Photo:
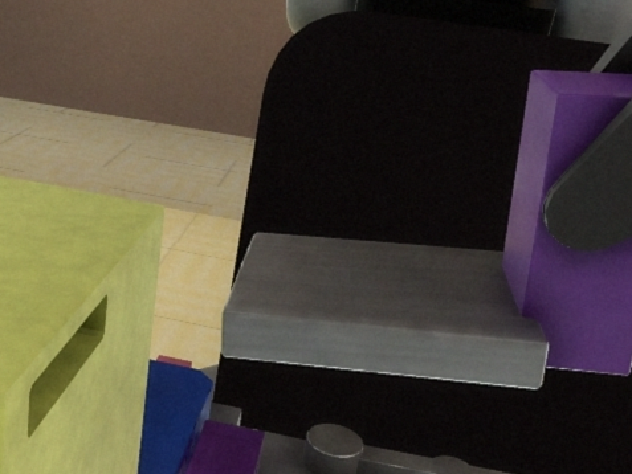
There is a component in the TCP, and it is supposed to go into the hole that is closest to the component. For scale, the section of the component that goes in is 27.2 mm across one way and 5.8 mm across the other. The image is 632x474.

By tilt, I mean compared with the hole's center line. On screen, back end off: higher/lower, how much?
Higher, 6°
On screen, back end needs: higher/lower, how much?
Lower, 6°
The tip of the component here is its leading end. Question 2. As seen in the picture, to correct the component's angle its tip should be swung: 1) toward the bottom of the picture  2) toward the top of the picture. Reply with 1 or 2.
2
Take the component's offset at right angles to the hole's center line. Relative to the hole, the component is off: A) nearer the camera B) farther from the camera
A
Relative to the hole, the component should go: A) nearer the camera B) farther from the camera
B
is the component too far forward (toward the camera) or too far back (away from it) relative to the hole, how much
too far forward, 4.5 mm
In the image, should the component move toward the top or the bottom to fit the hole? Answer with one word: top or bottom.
bottom
